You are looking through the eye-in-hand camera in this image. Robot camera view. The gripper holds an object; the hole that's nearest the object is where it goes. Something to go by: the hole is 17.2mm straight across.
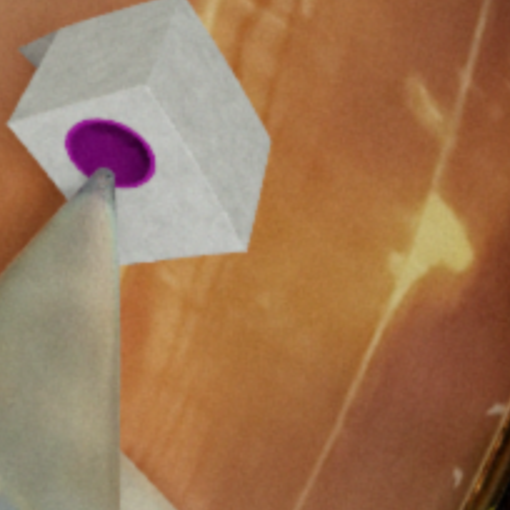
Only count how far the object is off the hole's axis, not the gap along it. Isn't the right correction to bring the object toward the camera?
Yes
